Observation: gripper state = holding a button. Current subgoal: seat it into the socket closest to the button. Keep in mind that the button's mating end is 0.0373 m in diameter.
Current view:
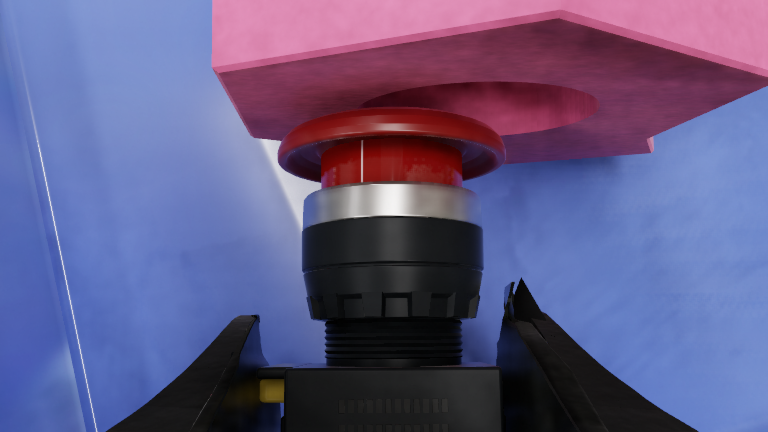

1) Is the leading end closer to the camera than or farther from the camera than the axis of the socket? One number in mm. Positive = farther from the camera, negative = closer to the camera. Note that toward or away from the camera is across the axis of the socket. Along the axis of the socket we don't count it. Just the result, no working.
-1

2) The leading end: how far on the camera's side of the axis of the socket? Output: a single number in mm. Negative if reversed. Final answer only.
1

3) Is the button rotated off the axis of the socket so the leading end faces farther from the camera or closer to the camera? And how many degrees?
5° farther

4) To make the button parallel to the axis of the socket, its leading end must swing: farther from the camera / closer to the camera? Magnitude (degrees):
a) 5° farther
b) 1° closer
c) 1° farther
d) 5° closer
d

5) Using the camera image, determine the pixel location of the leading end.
(391, 128)

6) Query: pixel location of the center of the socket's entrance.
(474, 113)

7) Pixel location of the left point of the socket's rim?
(355, 116)

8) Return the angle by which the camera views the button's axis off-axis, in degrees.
73

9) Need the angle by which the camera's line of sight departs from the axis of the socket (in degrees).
77

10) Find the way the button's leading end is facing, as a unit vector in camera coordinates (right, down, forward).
[-0.01, -0.98, 0.17]

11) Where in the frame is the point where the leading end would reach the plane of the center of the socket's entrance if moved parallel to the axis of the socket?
(391, 114)
